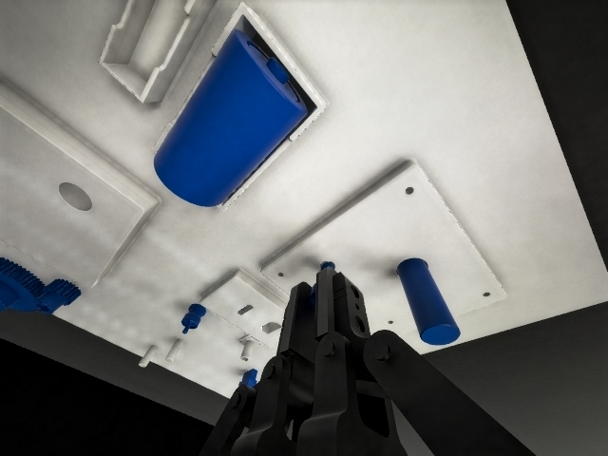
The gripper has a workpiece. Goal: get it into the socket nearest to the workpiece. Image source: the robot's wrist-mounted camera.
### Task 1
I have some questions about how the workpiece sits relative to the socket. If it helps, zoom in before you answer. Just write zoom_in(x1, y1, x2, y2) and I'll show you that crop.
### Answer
zoom_in(260, 220, 360, 320)
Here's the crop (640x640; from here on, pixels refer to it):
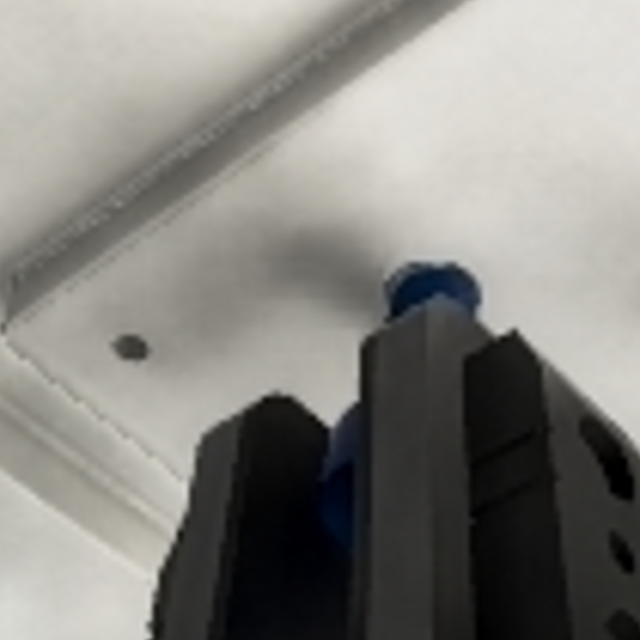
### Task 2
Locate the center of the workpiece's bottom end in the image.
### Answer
(433, 303)
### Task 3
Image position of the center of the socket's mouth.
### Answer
(432, 295)
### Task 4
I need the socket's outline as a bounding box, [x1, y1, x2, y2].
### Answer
[385, 260, 478, 329]
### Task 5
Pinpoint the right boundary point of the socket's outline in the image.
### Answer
(479, 297)
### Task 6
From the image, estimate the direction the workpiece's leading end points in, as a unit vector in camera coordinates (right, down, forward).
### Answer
[0.20, -0.43, 0.88]
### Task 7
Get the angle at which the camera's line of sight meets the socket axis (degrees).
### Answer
43 deg
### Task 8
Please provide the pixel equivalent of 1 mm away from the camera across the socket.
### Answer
7.7
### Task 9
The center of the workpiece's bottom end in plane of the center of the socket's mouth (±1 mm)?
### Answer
yes
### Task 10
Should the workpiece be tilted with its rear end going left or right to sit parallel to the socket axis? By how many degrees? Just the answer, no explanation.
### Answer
right, 5 deg
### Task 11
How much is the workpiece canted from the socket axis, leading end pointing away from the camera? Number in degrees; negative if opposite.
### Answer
7
